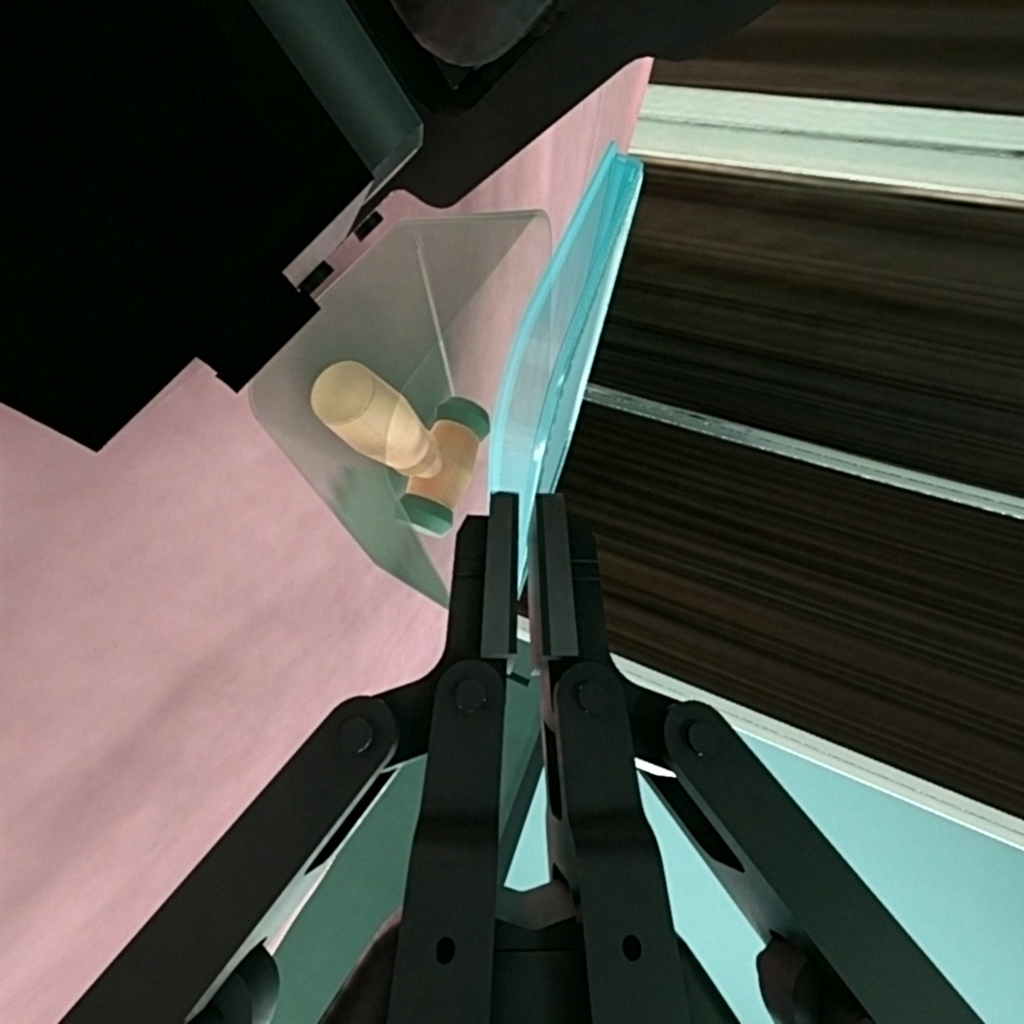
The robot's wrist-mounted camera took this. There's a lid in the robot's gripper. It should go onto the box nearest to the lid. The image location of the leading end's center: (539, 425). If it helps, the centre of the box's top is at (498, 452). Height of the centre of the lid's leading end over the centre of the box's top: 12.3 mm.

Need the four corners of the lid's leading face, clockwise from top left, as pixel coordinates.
(621, 119), (552, 438), (485, 625), (490, 377)
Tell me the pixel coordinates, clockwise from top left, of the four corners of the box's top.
(551, 186), (546, 457), (463, 628), (357, 438)
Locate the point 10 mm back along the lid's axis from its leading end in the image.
(565, 432)
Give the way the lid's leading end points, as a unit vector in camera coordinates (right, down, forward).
[-0.95, -0.29, 0.11]
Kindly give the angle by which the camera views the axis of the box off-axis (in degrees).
72°
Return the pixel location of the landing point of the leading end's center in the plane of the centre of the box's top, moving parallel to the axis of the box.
(508, 416)
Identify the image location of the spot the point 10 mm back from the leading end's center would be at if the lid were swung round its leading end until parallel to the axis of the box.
(564, 432)
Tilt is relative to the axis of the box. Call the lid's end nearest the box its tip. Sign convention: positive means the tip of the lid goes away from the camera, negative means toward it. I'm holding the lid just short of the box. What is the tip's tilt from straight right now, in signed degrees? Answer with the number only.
-8
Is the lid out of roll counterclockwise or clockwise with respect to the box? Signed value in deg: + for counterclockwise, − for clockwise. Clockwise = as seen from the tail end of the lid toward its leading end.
-2
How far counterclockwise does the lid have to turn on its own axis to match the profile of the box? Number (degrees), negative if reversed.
2
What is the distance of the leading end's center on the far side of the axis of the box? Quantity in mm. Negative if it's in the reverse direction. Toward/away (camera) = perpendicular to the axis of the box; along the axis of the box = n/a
-0.4
